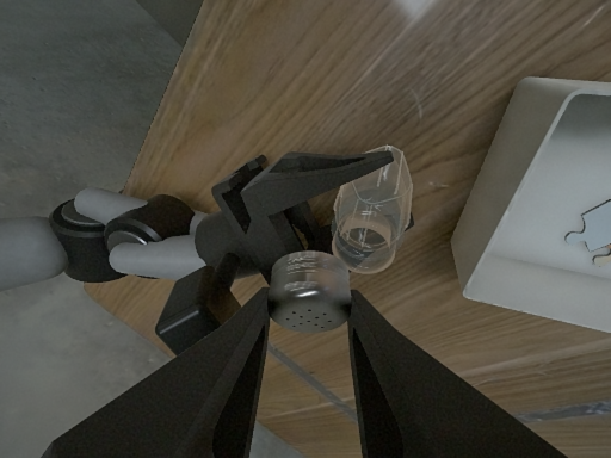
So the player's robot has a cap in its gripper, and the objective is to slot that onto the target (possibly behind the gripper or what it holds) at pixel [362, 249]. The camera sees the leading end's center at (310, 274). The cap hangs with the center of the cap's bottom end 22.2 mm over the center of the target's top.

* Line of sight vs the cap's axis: 56°
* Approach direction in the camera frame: [0.30, -0.52, 0.80]
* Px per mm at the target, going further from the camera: 1.7
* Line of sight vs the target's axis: 37°
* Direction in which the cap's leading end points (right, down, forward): [0.04, -0.73, 0.69]
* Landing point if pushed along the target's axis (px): (322, 245)

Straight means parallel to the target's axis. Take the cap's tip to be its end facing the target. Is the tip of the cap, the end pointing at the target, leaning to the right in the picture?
No

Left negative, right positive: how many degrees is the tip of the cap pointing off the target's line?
-17°

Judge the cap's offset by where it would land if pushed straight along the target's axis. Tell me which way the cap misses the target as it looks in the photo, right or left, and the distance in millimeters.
Left, 18.8 millimeters

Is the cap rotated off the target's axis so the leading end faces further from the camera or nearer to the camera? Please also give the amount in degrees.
Nearer, 11°

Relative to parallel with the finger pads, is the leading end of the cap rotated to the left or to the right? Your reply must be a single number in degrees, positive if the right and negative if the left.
0

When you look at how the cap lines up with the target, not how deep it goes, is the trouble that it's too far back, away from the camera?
Yes
